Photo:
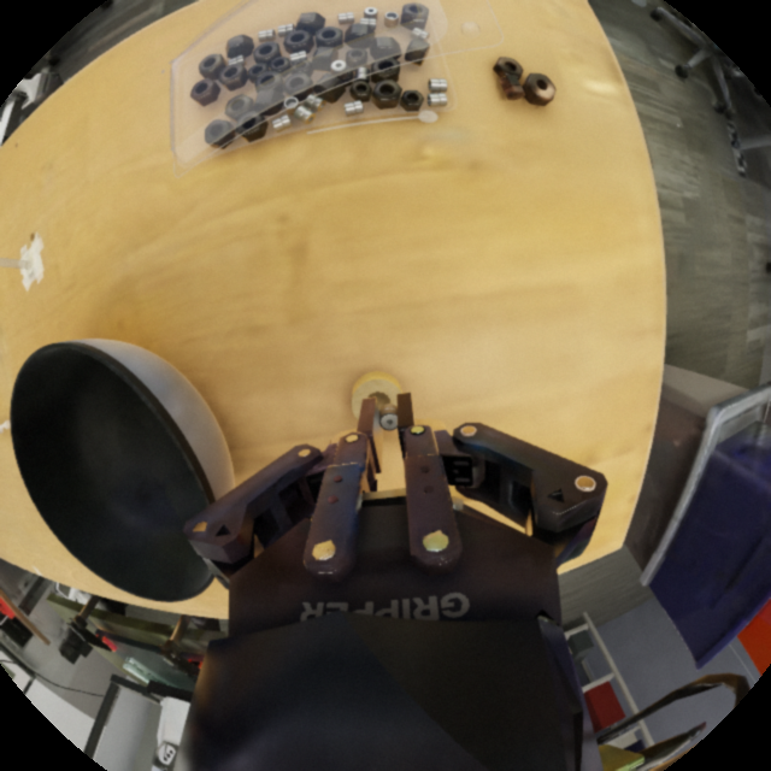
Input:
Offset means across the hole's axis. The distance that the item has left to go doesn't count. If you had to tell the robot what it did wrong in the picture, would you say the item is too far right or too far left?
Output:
I'd say it's too far right.
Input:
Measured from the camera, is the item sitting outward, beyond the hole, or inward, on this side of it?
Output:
Inward
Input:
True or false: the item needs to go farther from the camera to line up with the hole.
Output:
True
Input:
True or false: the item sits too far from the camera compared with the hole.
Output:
False
